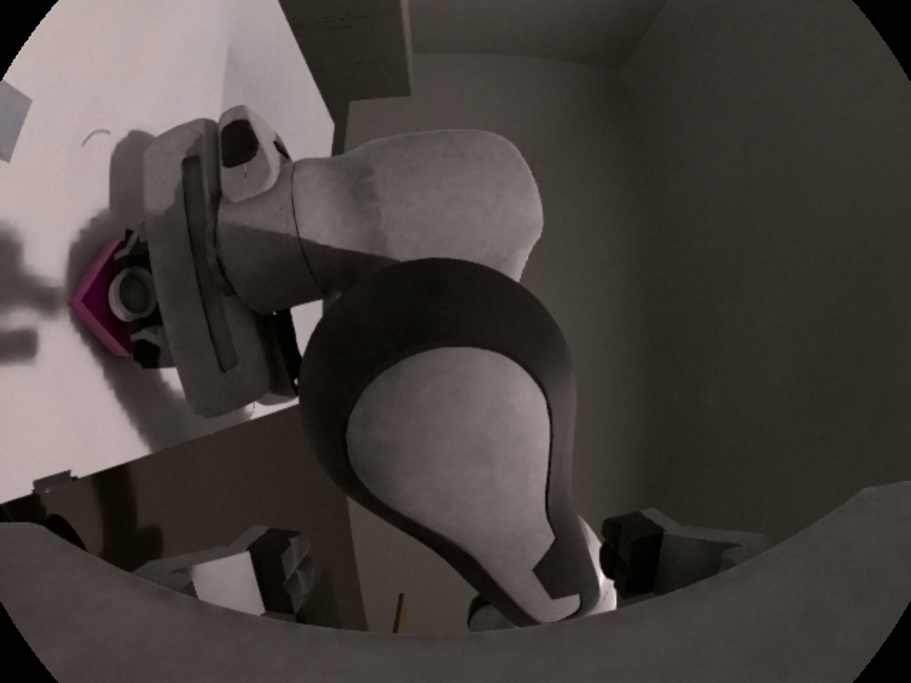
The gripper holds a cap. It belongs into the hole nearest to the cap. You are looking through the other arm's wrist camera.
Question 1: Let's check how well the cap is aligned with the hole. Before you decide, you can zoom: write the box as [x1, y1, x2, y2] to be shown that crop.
[40, 200, 190, 350]
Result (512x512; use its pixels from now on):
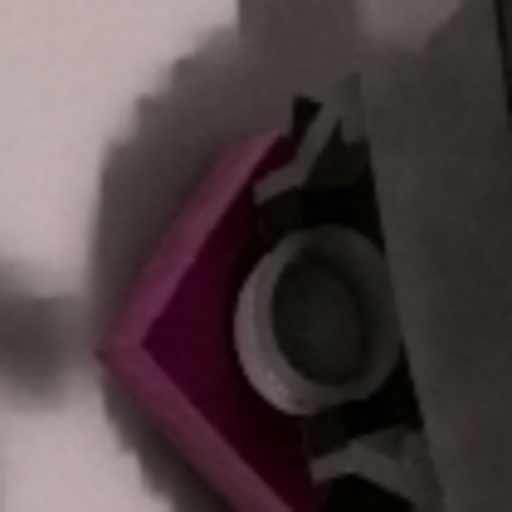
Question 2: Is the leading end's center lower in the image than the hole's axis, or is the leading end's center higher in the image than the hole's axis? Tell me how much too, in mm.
Lower, 4 mm
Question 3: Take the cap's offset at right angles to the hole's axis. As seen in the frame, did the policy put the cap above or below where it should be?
Below
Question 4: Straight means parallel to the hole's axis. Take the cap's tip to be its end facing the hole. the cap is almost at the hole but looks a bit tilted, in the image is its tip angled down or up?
its tip is angled down.
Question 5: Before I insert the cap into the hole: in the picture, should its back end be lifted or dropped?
Dropped
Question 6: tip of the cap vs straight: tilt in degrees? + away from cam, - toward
+17°
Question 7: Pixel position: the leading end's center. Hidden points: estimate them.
(302, 332)
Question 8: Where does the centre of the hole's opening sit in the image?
(287, 317)
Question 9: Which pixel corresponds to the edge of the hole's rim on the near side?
(223, 328)
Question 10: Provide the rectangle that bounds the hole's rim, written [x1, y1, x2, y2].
[222, 224, 347, 410]
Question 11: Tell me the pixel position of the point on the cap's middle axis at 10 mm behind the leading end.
(317, 322)
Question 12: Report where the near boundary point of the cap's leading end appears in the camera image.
(235, 348)
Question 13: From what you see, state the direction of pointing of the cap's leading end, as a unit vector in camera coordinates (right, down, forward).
[-0.95, 0.13, 0.29]
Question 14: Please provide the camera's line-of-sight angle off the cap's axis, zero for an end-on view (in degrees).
25°
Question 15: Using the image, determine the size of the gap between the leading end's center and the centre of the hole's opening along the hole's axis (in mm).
8 mm
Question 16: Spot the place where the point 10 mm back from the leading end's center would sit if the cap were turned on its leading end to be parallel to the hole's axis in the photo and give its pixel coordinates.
(328, 328)
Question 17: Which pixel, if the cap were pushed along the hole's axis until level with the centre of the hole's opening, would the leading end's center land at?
(283, 335)
